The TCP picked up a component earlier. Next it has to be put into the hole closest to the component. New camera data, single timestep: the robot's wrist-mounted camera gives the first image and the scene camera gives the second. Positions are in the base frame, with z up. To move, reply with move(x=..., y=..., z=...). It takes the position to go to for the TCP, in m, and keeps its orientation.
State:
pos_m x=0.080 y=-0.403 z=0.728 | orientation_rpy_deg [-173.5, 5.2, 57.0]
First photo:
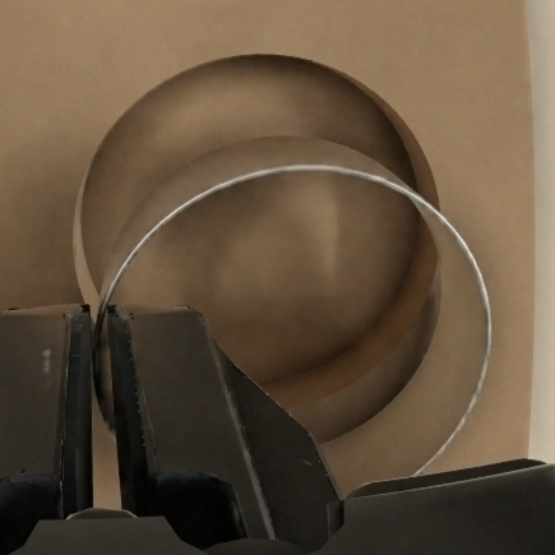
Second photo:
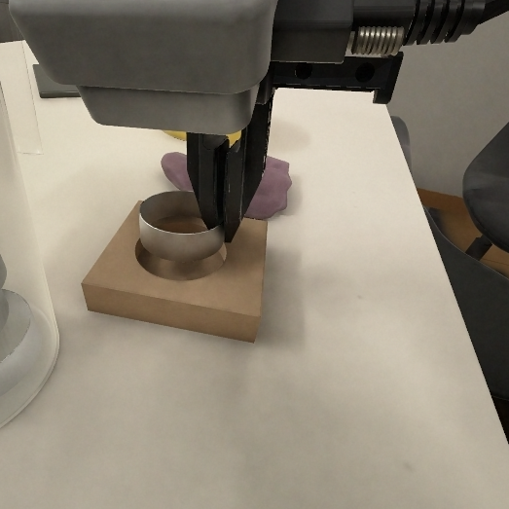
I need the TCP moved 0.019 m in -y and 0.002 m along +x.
move(x=0.082, y=-0.422, z=0.728)

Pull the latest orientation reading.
[-173.5, 5.2, 57.0]
